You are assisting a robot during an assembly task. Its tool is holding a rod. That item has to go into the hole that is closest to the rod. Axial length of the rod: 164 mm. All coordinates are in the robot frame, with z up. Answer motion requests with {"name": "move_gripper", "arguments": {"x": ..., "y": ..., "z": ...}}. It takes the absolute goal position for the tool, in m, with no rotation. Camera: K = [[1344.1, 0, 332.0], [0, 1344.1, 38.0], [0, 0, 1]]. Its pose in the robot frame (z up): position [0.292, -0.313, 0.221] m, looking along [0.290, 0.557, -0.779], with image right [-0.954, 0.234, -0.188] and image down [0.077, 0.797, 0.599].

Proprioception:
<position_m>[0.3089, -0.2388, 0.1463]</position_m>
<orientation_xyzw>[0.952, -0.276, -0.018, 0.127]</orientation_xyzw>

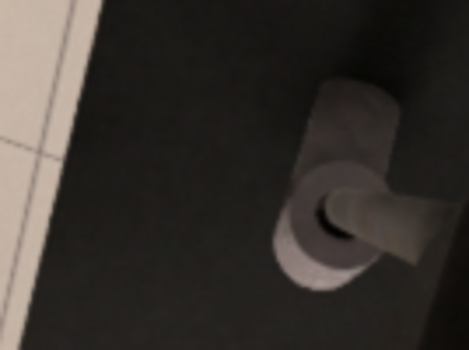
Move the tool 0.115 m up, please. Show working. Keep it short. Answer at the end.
Now at [0.3089, -0.2388, 0.1463]
Move by [0.0000, 0.0000, 0.1150]
x: 0.3089 + 0.0000 = 0.3089
y: -0.2388 + 0.0000 = -0.2388
z: 0.1463 + 0.1150 = 0.2613
Answer: {"name": "move_gripper", "arguments": {"x": 0.3089, "y": -0.2388, "z": 0.2613}}
